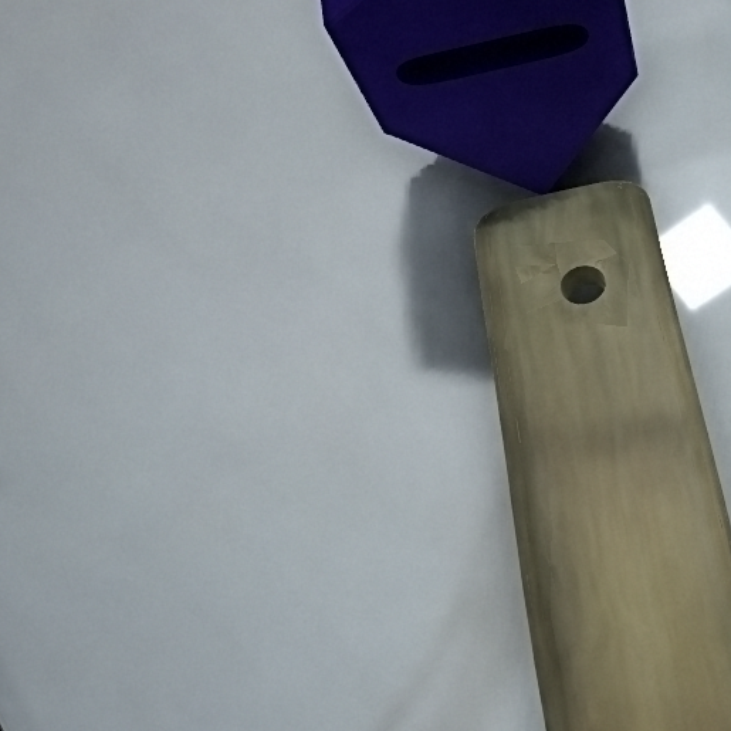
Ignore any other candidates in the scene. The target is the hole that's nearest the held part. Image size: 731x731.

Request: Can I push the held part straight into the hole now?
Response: Not yet. Tilt the held part's rear end 7° away from the camera, pivoting on its leading end. Move the held part 5.2 mm left and 13.9 mm towards the camera. Then guide it straight in.
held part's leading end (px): (558, 202)
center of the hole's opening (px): (493, 55)
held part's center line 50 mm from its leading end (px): (616, 500)
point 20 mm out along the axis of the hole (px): (515, 171)
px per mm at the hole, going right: 7.1
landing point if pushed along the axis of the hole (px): (540, 113)
